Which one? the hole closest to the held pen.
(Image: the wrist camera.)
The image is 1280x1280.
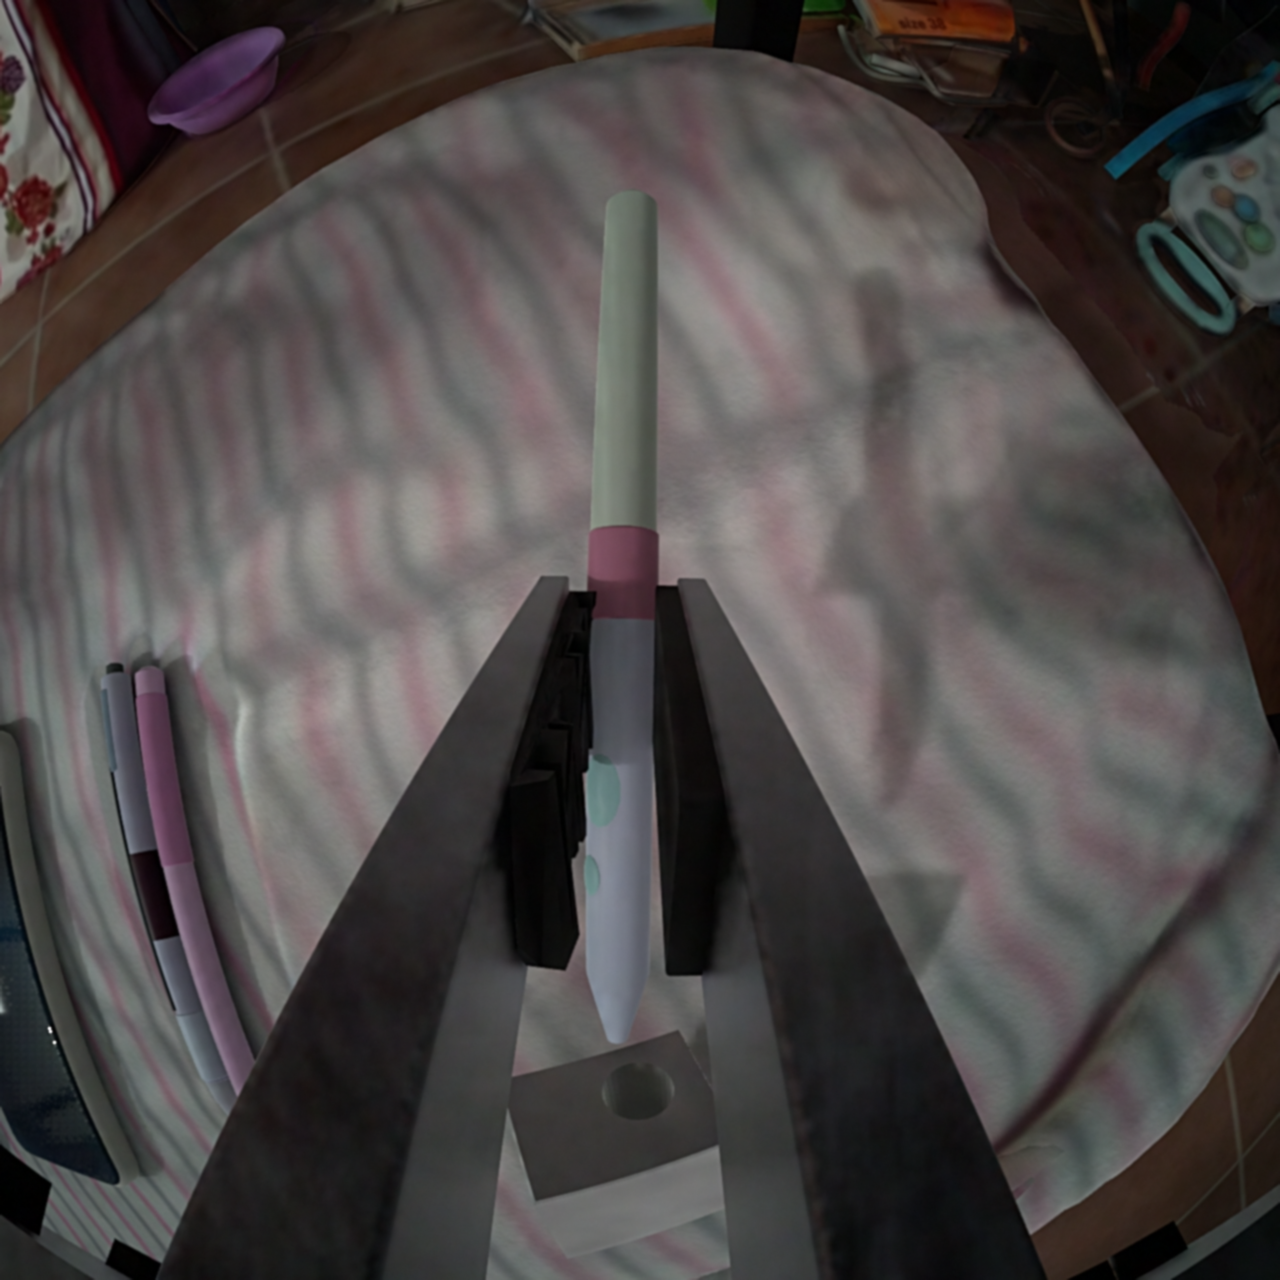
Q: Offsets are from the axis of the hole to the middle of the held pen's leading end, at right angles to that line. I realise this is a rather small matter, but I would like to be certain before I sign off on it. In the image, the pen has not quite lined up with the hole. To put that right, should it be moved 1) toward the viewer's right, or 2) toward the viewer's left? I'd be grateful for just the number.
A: 1
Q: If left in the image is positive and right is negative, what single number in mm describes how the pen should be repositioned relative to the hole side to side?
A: -2.0 mm
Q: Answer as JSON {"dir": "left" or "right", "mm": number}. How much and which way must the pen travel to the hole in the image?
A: {"dir": "right", "mm": 2.0}
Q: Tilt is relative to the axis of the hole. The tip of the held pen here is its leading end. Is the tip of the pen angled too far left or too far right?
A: Too far left
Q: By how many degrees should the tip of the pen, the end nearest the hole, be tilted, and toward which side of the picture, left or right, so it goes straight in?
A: 6.5° to the right
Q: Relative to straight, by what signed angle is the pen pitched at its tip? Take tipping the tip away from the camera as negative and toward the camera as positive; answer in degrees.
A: +21.4°
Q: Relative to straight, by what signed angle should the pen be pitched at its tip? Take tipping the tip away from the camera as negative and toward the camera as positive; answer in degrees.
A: -21.4°
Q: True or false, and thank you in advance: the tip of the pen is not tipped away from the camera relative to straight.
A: True
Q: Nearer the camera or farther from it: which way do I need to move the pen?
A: Nearer the camera.
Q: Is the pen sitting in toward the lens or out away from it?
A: out
